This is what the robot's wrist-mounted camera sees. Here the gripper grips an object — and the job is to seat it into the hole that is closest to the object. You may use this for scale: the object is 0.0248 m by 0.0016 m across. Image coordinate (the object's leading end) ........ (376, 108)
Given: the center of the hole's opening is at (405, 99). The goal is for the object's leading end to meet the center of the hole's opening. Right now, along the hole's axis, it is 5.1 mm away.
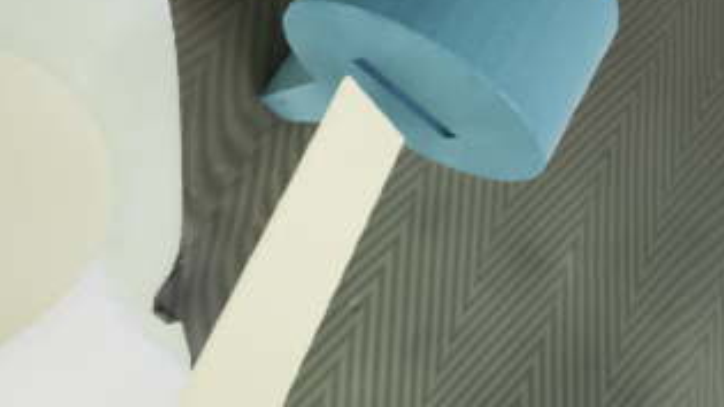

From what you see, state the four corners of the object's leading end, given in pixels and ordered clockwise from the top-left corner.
(345, 75), (351, 76), (405, 138), (399, 137)
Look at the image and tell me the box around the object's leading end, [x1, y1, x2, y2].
[345, 75, 405, 138]
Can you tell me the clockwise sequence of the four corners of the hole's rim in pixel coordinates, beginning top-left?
(350, 60), (362, 57), (458, 138), (444, 137)
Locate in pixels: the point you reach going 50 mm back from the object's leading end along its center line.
(269, 329)
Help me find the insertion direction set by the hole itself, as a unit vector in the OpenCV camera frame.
[0.53, -0.79, 0.30]
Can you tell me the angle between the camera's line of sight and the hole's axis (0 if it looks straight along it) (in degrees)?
71°
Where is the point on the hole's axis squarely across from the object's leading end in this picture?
(393, 118)
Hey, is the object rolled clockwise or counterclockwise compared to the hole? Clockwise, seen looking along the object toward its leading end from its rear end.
Clockwise
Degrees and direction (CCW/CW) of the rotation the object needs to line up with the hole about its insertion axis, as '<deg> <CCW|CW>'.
24 CCW
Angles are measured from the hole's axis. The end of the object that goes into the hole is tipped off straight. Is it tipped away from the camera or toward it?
away
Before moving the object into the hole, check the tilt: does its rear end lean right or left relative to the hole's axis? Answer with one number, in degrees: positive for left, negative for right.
-6
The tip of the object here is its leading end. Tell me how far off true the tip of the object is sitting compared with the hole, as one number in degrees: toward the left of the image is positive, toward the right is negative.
6°
